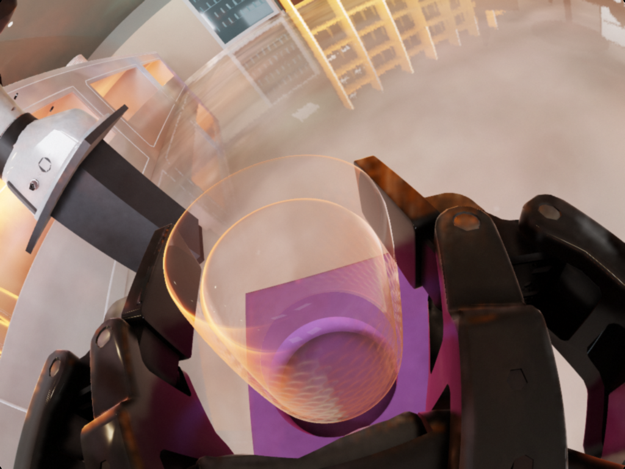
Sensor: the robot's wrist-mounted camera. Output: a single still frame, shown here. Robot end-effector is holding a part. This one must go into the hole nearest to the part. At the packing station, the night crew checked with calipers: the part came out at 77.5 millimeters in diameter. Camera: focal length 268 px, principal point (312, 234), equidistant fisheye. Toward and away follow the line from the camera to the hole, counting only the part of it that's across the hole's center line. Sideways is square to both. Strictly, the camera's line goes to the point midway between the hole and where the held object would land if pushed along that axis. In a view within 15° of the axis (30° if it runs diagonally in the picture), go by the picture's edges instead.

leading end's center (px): (326, 350)
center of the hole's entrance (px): (330, 373)
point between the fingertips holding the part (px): (269, 208)
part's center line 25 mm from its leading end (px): (316, 330)
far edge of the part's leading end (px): (296, 298)
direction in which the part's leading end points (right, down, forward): [0.21, 0.70, 0.68]
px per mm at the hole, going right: 1.7
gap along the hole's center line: 28 mm
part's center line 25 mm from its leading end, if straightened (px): (315, 330)
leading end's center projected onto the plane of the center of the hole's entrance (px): (335, 366)
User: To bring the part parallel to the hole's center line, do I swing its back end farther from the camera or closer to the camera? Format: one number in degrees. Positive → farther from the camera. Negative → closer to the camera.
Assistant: 1
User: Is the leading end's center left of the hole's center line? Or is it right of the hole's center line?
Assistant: right
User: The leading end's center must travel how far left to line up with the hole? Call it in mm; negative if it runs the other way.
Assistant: 4
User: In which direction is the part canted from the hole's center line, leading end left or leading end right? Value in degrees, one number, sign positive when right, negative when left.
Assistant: -1
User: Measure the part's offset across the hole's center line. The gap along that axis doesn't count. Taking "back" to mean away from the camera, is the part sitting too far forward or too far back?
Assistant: too far back
